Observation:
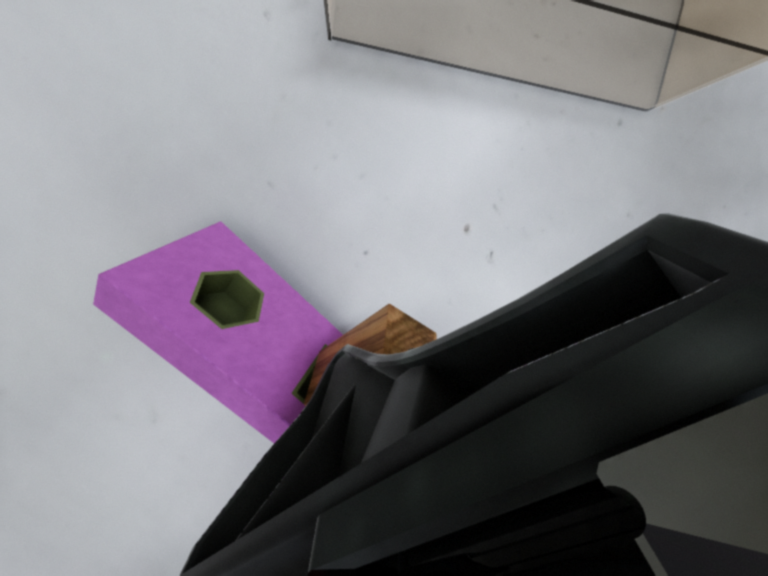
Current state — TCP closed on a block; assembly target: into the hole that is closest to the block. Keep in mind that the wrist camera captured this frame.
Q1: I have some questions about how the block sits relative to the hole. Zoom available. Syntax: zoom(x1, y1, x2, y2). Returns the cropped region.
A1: zoom(240, 280, 460, 500)
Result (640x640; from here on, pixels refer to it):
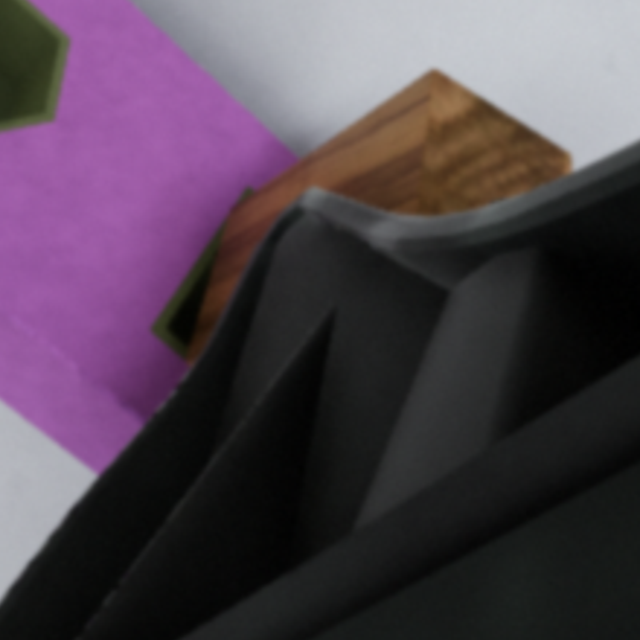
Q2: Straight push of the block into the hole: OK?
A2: No. Tilt the block's tail end 3 deg away from the camera, pivoting on its leading end. Twist it 17 deg clockwise, as seen from its tail end. Then push it straight in.
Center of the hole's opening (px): (273, 311)
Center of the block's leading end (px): (277, 309)
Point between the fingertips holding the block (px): (406, 230)
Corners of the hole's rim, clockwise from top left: (250, 198), (361, 298), (298, 439), (164, 328)
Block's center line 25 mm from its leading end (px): (359, 268)
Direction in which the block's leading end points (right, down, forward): [-0.64, 0.48, 0.60]
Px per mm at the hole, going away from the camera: 4.6
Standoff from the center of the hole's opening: 1.4 mm
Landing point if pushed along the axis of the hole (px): (273, 312)
